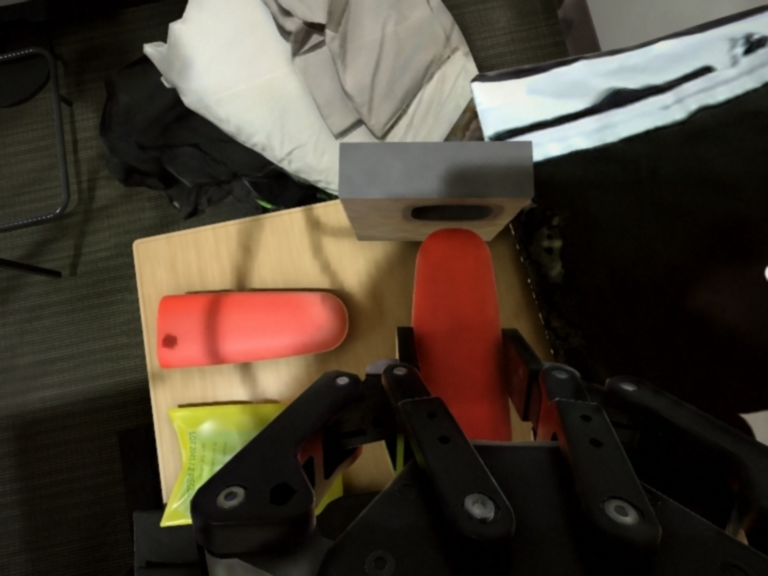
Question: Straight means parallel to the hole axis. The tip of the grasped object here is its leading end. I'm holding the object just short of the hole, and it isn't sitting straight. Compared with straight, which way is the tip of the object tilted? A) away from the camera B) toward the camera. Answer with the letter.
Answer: A
